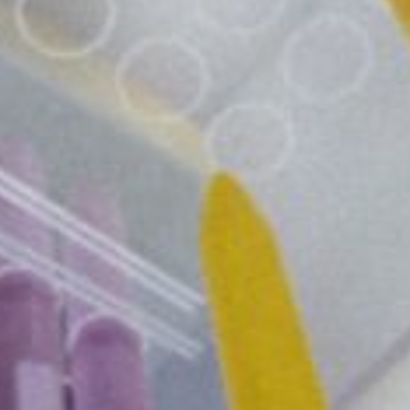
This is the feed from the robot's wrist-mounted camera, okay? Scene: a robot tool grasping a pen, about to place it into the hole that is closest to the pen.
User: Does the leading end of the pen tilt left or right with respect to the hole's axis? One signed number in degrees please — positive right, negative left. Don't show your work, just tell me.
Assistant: -1
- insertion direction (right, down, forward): [-0.17, -0.71, 0.68]
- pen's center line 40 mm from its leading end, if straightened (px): (260, 352)
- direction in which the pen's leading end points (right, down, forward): [-0.21, -0.82, 0.54]
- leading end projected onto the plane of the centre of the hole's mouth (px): (217, 159)
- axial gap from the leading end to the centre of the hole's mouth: 4.2 mm
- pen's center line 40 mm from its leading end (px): (274, 390)
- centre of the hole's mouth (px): (248, 142)
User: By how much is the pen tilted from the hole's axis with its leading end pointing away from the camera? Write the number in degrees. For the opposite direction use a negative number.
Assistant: -10
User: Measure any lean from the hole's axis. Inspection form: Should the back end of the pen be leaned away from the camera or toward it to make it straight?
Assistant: The back end should be leaned 10° toward the camera.
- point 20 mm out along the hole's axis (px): (269, 221)
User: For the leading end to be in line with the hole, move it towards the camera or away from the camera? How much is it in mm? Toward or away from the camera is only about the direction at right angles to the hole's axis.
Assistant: towards, 1.6 mm
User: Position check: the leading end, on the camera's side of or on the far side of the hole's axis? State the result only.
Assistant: far side
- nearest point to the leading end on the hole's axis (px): (252, 158)
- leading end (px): (220, 175)
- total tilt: 10 deg
